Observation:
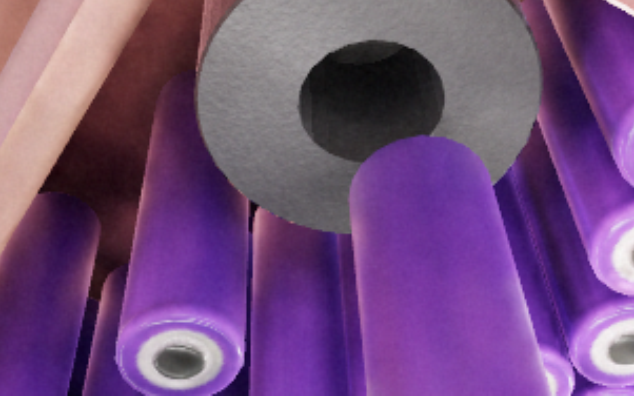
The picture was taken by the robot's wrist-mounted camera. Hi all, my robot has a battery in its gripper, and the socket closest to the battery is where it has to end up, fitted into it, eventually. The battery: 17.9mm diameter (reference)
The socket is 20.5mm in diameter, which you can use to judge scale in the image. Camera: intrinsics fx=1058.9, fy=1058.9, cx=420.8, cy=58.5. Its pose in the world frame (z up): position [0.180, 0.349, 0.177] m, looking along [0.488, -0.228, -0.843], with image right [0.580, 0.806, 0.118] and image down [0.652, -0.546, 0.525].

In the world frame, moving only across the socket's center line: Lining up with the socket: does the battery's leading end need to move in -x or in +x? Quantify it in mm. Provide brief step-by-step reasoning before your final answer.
Move right ≈ -4.4 mm, along [0.49, 0.87, 0.00]
Move away from the camera ≈ -1.8 mm, along [0.87, -0.49, 0.00]
x: -4.4 × 0.49 + -1.8 × 0.87 = -3.7 mm
So: -x, 3.7 mm

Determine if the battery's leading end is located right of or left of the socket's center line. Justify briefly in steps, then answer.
Leading end at (419, 189), socket at (372, 103)
Gap along the axis ≈ 18.2 mm
Pushed straight in, it lands at (404, 108)
Its miss has a component of 31.3 px right
Scale that way ≈ 7.11 px/mm
Offset = 31.3 / 7.11 = 4.4 mm
So: right

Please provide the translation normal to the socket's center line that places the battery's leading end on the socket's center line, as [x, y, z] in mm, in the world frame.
[-3.7, -3.0, 0.0]

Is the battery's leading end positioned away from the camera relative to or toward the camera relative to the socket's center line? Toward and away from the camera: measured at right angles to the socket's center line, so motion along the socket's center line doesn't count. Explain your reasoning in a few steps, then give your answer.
Leading end at (419, 189), socket at (372, 103)
Gap along the axis ≈ 18.2 mm
Pushed straight in, it lands at (404, 108)
Its miss has a component of 10.4 px away from the camera
Scale that way ≈ 5.84 px/mm
Offset = 10.4 / 5.84 = 1.8 mm
So: away

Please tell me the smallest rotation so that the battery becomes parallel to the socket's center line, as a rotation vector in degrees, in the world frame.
[1, 1, 0]
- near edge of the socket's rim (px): (361, 40)
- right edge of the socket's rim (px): (445, 91)
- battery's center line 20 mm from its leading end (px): (440, 300)
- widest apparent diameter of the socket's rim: 148 px
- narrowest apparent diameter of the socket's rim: 121 px
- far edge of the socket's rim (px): (382, 161)
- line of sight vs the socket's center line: 34°
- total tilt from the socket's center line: 1°
